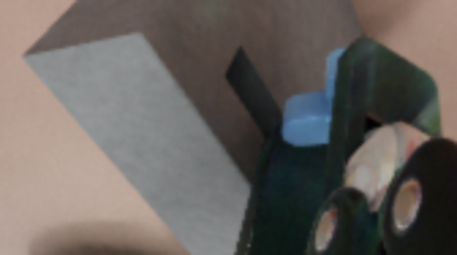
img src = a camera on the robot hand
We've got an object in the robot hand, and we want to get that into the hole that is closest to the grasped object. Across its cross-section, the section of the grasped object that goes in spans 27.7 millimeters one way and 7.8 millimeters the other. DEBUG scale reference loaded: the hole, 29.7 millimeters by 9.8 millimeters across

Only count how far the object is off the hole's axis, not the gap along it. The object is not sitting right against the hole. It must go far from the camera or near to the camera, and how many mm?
Far from the camera, by 5 mm.
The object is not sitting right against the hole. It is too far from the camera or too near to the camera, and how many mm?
Too near to the camera, by 5 mm.
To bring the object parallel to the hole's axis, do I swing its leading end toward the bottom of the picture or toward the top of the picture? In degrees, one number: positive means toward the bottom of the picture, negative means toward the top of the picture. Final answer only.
-1
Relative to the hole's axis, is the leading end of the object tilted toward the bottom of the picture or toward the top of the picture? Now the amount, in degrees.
Down, 1°
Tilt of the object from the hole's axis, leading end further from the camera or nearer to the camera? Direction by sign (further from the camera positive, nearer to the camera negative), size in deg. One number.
-16
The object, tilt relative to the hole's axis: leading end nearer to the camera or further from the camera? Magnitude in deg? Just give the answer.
Nearer, 16°
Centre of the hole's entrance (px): (260, 104)
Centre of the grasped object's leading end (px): (284, 122)
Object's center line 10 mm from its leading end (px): (327, 115)
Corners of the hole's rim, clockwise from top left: (240, 45), (292, 128), (280, 162), (224, 76)
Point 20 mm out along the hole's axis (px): (335, 93)
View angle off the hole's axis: 58°
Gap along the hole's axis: 9 mm
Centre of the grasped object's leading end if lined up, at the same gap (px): (293, 99)
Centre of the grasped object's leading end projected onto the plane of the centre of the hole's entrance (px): (249, 126)
